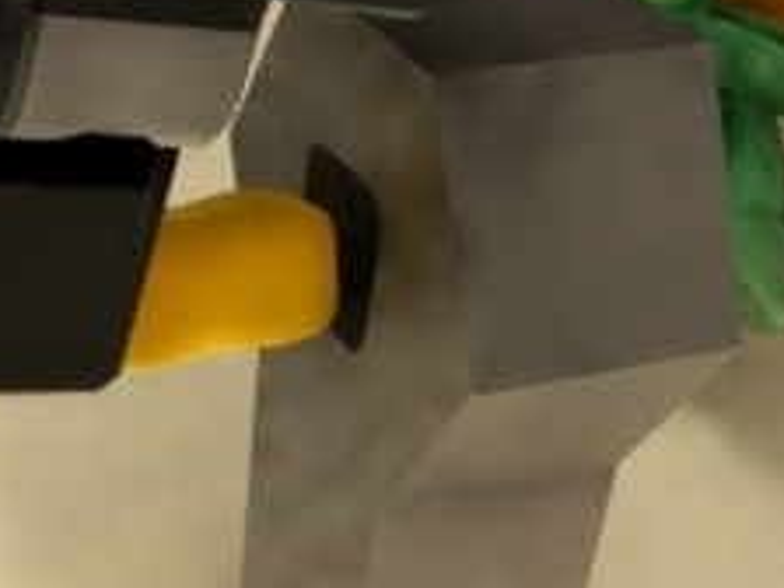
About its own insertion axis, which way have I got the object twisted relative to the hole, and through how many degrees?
Counterclockwise, through 17 degrees.
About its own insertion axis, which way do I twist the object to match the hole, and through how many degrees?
Clockwise, through 17 degrees.
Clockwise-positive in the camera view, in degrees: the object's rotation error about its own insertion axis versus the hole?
-17°
